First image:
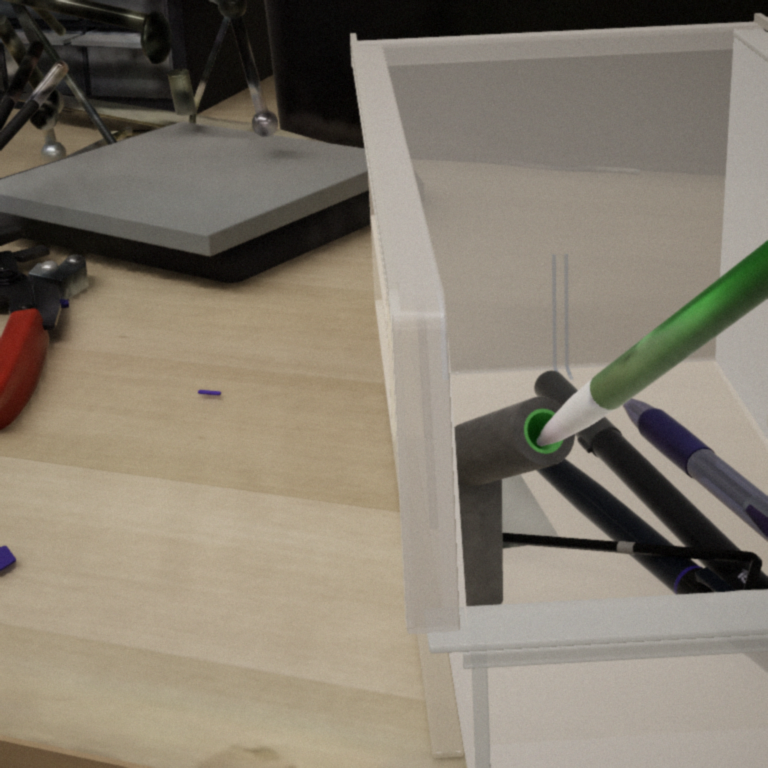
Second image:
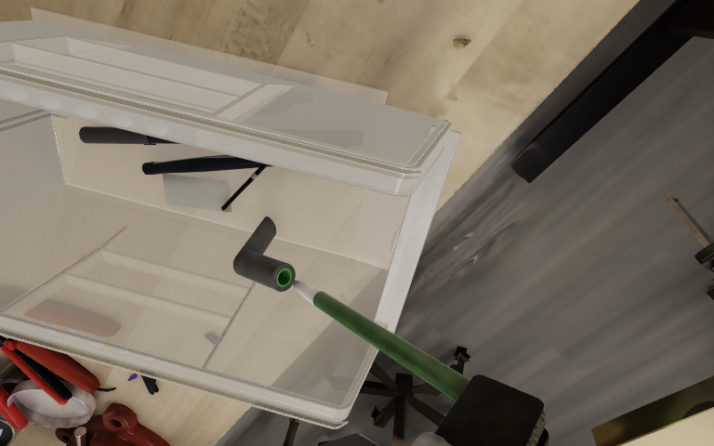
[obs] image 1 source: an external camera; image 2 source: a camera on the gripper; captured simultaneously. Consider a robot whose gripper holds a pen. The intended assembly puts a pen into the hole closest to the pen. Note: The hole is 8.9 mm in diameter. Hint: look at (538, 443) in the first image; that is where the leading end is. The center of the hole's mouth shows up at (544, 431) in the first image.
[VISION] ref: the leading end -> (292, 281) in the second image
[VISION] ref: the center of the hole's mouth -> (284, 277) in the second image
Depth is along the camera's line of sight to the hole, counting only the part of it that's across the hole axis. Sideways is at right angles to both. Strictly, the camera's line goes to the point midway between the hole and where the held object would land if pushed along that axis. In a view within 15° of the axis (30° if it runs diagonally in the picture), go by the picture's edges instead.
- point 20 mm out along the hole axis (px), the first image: (585, 418)
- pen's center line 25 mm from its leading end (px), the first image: (591, 403)
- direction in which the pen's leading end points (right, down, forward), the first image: [-0.38, 0.38, 0.84]
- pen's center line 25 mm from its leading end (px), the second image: (313, 295)
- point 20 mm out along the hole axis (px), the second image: (307, 286)
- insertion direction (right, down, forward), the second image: [-0.74, -0.15, 0.65]
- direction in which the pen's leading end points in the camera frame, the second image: [-0.57, -0.18, 0.80]
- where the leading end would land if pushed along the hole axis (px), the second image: (289, 280)
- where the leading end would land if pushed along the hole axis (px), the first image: (533, 444)
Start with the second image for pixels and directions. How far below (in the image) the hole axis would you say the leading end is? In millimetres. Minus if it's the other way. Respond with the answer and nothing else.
+0.4
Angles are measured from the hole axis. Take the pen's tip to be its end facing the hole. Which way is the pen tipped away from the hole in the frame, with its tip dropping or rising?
rising
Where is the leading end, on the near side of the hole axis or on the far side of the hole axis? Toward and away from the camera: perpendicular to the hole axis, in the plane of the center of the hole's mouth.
far side
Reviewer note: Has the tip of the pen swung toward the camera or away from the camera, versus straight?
The tip has swung 11° away from the camera.
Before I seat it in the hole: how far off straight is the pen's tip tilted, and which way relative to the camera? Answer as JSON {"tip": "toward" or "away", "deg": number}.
{"tip": "away", "deg": 11}
